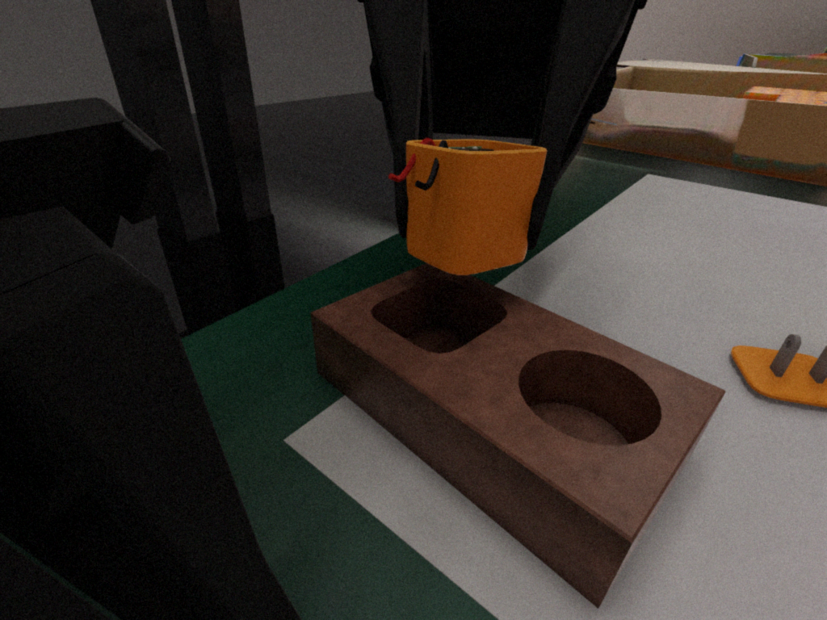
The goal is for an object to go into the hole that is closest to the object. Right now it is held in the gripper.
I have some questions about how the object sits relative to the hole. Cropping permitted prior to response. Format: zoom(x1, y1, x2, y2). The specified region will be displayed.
zoom(280, 30, 680, 430)
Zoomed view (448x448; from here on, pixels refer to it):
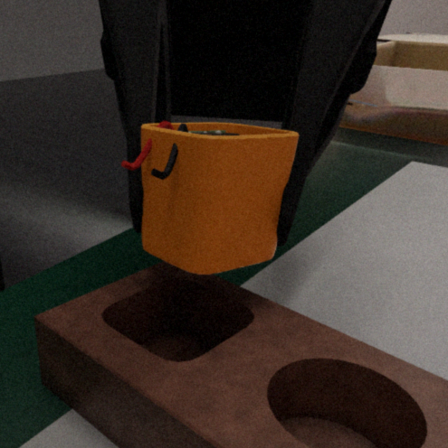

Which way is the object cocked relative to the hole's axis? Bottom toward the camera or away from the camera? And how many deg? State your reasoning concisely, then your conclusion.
Bottom at [207, 254]
30 mm back along its center line: [217, 145]
If it were straight, that would be at [217, 147]
The difference has a component of 3.5 px away from the camera
At about 0.96 px/mm, that's 3.5 / 0.96 = 3.6 mm
Its top leans asin(3.6 / 30) = 7° that way, so its bottom points toward the camera
So: Toward, 7°

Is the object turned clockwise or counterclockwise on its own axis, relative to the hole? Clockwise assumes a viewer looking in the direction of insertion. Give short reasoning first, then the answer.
Across its bottom, its midline runs from [163, 263] to [246, 246]
Matched to the hole, that would run from [169, 266] to [239, 243]
So it's rolled about 9° clockwise
So: Clockwise

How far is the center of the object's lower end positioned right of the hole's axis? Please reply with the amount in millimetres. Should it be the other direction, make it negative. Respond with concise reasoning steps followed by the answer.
Bottom at [207, 254], hole at [178, 314]
Gap along the axis ≈ 17.0 mm
Pushed straight in, it lands at [202, 304]
Its miss has a component of 23.0 px right
Scale that way ≈ 3.34 px/mm
Offset = 23.0 / 3.34 = 6.9 mm
So: 6.9

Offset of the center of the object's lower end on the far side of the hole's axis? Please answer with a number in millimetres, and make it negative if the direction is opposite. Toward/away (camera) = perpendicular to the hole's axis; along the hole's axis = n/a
6.8

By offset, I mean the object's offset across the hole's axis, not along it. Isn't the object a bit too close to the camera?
No

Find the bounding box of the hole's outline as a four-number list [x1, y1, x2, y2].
[102, 278, 254, 362]

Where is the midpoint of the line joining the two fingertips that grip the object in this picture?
[208, 227]

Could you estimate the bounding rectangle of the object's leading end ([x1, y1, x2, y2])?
[143, 236, 272, 276]

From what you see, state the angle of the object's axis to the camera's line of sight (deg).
72°

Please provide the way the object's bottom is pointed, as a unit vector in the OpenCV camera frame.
[-0.04, 0.90, 0.43]
